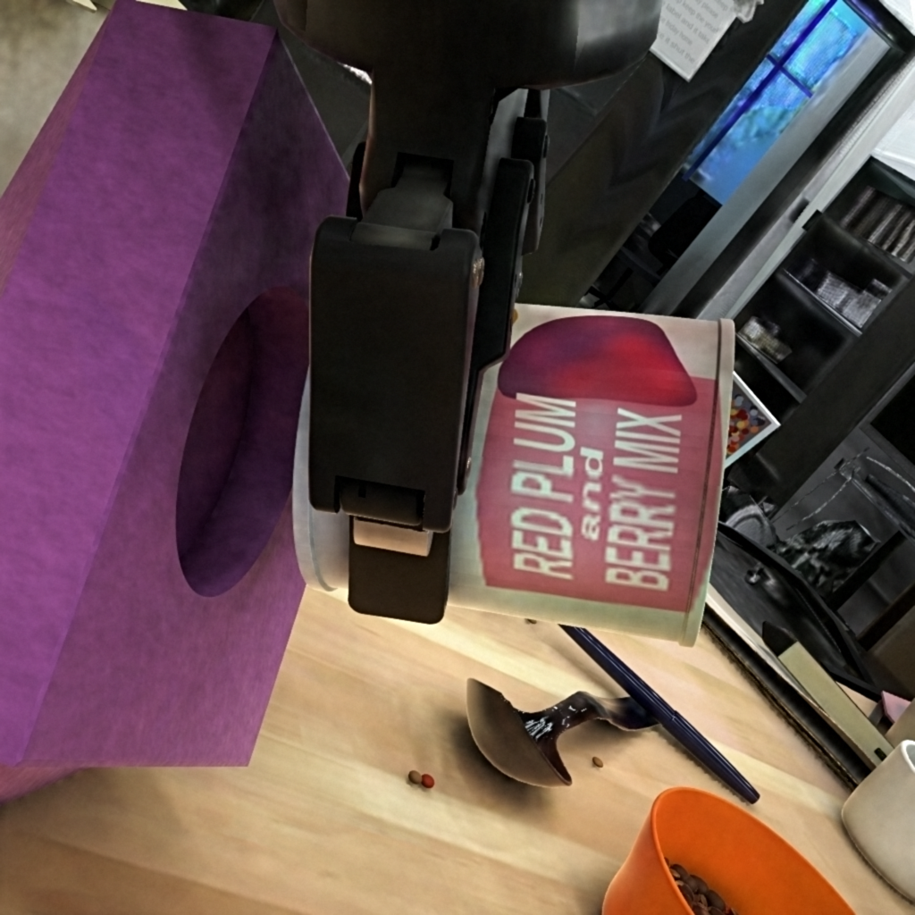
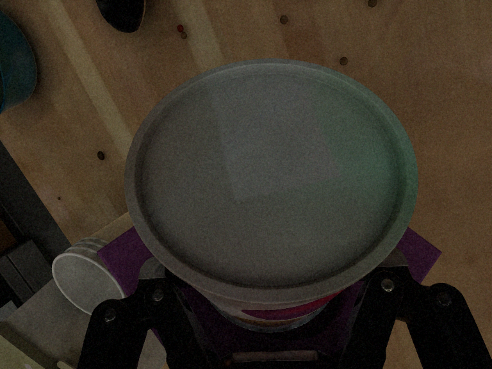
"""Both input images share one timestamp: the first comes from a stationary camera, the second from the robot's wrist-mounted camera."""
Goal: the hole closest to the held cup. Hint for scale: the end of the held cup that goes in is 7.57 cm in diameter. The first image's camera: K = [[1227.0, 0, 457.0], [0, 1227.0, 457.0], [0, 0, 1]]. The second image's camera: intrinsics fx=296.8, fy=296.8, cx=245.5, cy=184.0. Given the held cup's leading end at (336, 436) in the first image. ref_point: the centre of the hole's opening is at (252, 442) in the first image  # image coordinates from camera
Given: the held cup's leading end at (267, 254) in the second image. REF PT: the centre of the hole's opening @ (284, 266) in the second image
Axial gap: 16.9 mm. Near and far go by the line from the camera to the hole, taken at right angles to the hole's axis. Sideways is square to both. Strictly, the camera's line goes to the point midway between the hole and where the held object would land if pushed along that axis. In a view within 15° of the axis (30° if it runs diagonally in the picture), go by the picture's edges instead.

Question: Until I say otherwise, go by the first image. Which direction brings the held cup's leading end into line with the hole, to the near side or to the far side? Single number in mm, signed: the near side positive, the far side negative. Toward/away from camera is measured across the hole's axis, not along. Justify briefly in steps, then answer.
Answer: The first image: leading end at (336, 436), hole at (252, 442)
The second image: leading end at (267, 254), hole at (284, 266)
Let g be the gap along the axis, d the offset away from the first image's camera, and s the offset downward in the first image
s ≈ -6.6 mm
In the first image it looks 19.4 mm out along the axis: 0.94 g + 0.35 d = 19.4
In the second image it looks -11.0 mm across the axis (right is positive): -0.99 d + 0.14 s = -11.0
Solving: g = 16.8 mm, d = 10.2 mm
Answer: 10.2
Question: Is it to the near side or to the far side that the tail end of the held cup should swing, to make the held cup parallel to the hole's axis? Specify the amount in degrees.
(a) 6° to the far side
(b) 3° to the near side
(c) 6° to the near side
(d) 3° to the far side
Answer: b
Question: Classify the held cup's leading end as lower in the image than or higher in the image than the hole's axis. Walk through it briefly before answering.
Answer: Leading end at (336, 436), hole at (252, 442)
Gap along the axis ≈ 16.9 mm
Pushed straight in, it lands at (273, 420)
Its miss has a component of 27.1 px toward the top of the picture
Scale that way ≈ 4.07 px/mm
Offset = 27.1 / 4.07 = 6.7 mm
Answer: Higher
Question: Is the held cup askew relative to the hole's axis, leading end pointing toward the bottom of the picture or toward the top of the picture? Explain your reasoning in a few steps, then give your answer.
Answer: Leading end at (336, 436)
50 mm back along its center line: (537, 460)
If it were straight, that would be at (531, 487)
The difference has a component of 27.2 px toward the top of the picture
At about 4.17 px/mm, that's 27.2 / 4.17 = 6.5 mm
Its tail end leans asin(6.5 / 50) = 7° that way, so its leading end points toward the bottom of the picture
Answer: Down
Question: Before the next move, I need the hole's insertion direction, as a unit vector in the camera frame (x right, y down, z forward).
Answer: [-0.95, -0.24, 0.20]
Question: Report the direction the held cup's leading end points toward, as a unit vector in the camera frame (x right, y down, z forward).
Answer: [-0.98, -0.12, 0.15]
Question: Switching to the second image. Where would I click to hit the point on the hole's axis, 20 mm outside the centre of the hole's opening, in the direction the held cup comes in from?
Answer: (290, 253)
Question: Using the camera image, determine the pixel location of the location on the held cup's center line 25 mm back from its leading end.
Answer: (267, 238)
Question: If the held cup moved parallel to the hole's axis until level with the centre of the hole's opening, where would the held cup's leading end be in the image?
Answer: (264, 265)
